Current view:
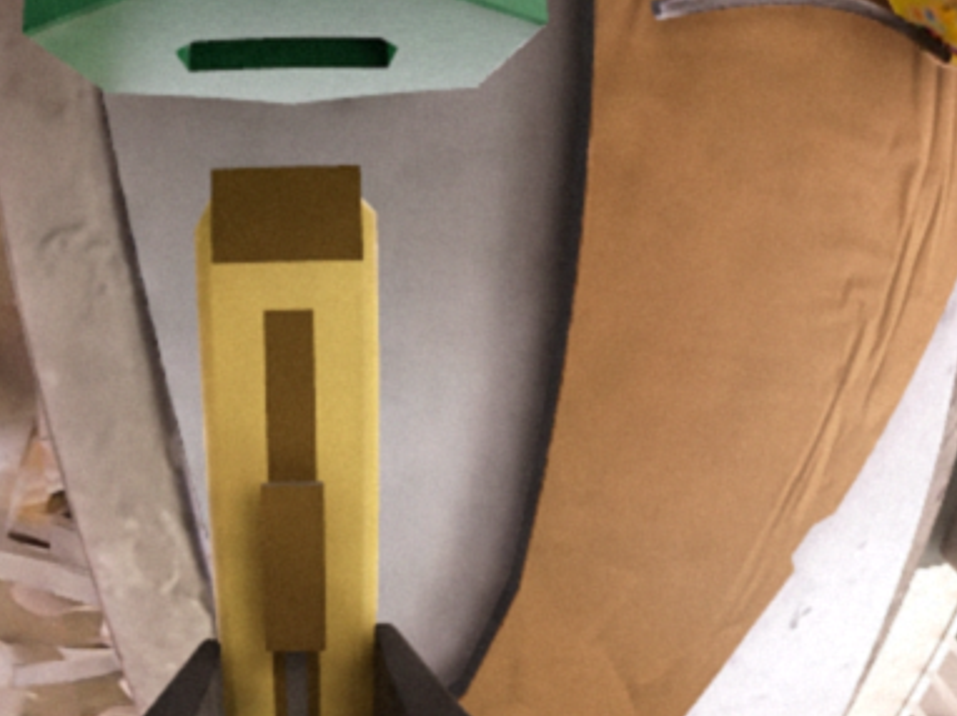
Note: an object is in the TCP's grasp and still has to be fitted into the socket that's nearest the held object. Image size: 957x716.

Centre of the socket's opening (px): (286, 54)
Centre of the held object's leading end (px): (286, 177)
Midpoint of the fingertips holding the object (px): (298, 658)
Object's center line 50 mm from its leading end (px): (293, 498)
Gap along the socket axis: 19.9 mm
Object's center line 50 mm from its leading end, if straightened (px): (289, 484)
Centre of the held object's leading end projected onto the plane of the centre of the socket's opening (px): (284, 56)
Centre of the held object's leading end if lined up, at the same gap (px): (288, 176)

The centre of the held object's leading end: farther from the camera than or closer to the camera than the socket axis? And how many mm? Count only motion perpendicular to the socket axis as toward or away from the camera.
Farther, 1.6 mm

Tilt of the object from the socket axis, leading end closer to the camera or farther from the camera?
Farther

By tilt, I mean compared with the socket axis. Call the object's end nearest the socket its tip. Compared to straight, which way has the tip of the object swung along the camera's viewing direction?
Away from the camera
